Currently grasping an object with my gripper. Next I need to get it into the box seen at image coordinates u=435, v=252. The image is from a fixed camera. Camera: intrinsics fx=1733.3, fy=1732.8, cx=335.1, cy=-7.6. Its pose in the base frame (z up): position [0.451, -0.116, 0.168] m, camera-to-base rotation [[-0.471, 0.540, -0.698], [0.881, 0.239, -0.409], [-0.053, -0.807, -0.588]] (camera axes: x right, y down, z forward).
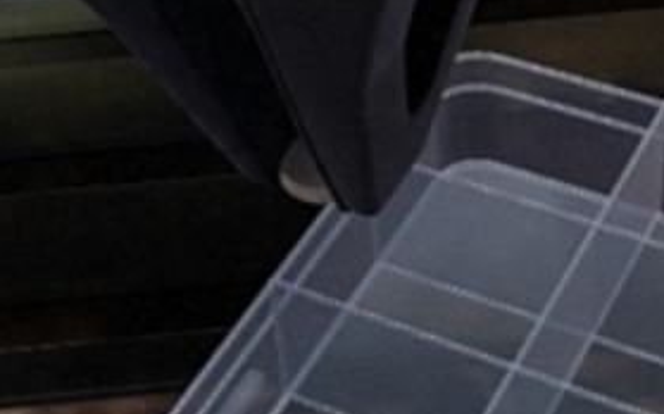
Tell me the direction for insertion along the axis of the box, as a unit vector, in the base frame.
[0.00, 0.00, -1.00]

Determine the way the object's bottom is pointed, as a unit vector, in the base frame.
[-0.01, 0.00, -1.00]

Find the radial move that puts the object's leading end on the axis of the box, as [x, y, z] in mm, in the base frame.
[4.8, 17.1, 0.0]

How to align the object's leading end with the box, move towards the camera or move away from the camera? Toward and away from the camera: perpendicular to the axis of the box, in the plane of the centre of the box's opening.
Towards

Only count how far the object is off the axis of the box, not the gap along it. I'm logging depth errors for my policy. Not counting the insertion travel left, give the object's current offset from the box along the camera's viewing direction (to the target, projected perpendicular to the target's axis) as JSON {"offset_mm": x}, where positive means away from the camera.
{"offset_mm": 12.5}

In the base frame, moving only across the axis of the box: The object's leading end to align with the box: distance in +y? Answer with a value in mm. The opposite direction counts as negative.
17.1

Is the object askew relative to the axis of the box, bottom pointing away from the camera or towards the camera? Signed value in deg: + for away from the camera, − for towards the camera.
1

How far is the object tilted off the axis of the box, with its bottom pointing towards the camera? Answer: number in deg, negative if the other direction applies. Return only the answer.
-1

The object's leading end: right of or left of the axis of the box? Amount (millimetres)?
12.6 mm left

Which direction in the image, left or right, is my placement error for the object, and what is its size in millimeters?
Left, 12.6 mm
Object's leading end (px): (328, 177)
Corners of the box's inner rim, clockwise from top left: (370, 155), (592, 224), (511, 363), (276, 279)
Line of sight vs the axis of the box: 45°
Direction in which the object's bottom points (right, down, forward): [0.06, 0.80, 0.59]
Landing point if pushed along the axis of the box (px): (328, 186)
